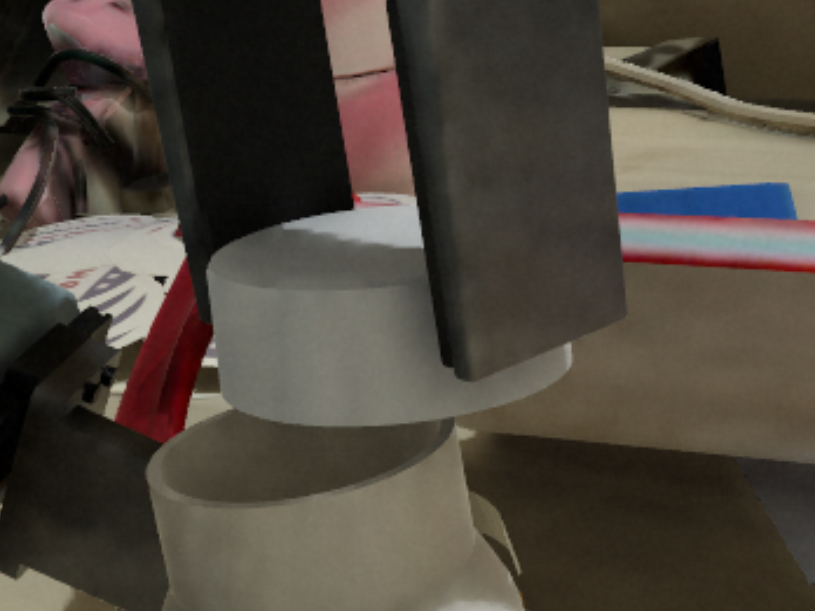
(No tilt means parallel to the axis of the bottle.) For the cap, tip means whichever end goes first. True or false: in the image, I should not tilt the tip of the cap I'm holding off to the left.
True
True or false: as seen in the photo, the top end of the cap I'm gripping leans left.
False
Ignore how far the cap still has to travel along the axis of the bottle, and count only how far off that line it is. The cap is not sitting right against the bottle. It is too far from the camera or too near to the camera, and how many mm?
Too far from the camera, by 5.1 mm.
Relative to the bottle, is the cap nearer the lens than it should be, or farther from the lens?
Farther
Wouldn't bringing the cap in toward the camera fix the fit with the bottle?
Yes
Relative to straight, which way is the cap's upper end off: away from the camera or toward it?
Its upper end is off away from the camera.
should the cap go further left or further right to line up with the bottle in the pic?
further left
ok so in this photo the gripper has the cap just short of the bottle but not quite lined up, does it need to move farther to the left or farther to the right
farther to the left
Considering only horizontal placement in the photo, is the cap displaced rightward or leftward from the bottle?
It's displaced rightward.
